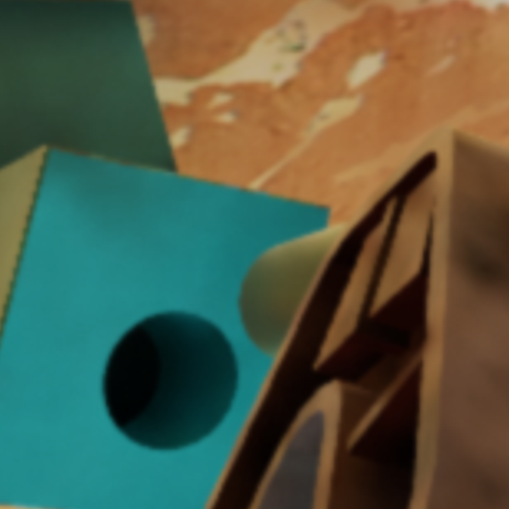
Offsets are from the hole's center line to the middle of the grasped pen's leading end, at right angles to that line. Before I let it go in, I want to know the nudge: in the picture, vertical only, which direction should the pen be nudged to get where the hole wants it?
Down

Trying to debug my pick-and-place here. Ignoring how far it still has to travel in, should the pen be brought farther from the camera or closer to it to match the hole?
Closer
